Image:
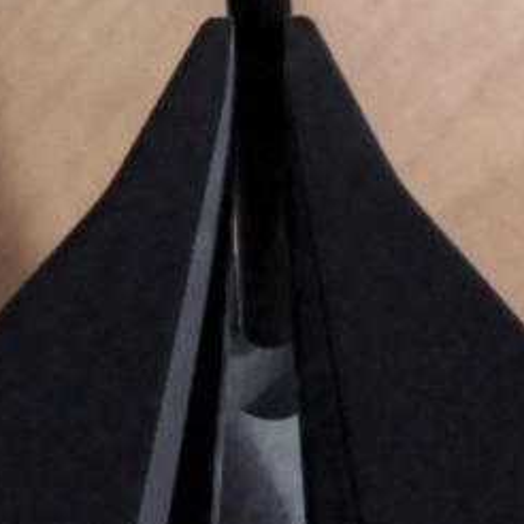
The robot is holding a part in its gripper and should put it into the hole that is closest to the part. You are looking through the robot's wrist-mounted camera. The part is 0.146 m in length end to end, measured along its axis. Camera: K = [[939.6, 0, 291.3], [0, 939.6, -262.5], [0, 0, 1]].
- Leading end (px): (270, 327)
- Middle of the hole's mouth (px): (265, 372)
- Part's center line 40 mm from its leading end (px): (261, 25)
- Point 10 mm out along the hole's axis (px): (281, 305)
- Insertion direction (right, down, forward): [-0.19, 0.95, 0.25]
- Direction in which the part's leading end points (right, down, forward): [0.02, 0.99, 0.16]
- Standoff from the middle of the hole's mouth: 2 mm
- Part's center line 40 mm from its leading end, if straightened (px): (336, 46)
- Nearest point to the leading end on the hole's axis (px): (269, 359)
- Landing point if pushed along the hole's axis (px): (267, 340)
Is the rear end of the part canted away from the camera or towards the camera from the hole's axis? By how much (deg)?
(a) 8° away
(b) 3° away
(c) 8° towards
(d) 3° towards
b
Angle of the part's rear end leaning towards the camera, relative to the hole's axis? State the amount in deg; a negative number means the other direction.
-3
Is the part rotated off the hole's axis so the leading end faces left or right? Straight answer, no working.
Right
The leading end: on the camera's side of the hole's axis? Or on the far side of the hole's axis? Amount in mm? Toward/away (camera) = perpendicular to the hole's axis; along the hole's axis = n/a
Far side, 4 mm
